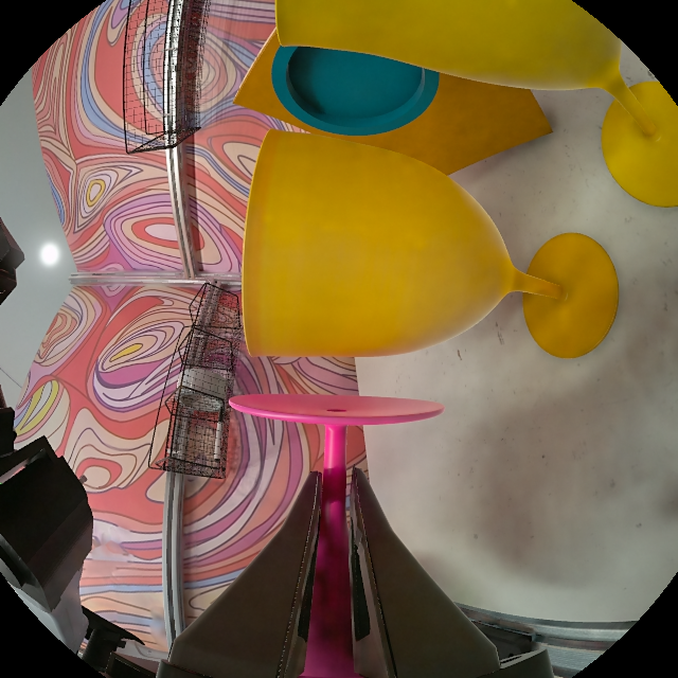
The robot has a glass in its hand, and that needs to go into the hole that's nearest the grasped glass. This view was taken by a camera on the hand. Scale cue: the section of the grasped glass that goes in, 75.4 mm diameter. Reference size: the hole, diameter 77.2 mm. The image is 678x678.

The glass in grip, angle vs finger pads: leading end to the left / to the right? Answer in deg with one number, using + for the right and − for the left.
-1
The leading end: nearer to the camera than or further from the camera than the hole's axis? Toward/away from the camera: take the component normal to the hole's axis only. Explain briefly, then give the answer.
Leading end at (337, 401), hole at (355, 81)
Gap along the axis ≈ 165.1 mm
Pushed straight in, it lands at (347, 90)
Its miss has a component of 9.0 px further from the camera
Scale that way ≈ 1.31 px/mm
Offset = 9.0 / 1.31 = 6.9 mm
So: further
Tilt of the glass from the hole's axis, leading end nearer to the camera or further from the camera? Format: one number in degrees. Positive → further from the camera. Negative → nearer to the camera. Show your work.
If it were straight, the glass would be seen about 96° from end-on
It's seen about 95° from end-on
Its back end leans 96 - 95 = 1° nearer to the camera, so its leading end points further from the camera
So: 1
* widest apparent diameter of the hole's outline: 139 px
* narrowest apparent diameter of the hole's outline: 103 px
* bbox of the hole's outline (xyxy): [285, 24, 424, 127]
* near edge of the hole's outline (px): (356, 24)
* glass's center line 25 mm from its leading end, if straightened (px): (334, 467)
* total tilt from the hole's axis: 1°
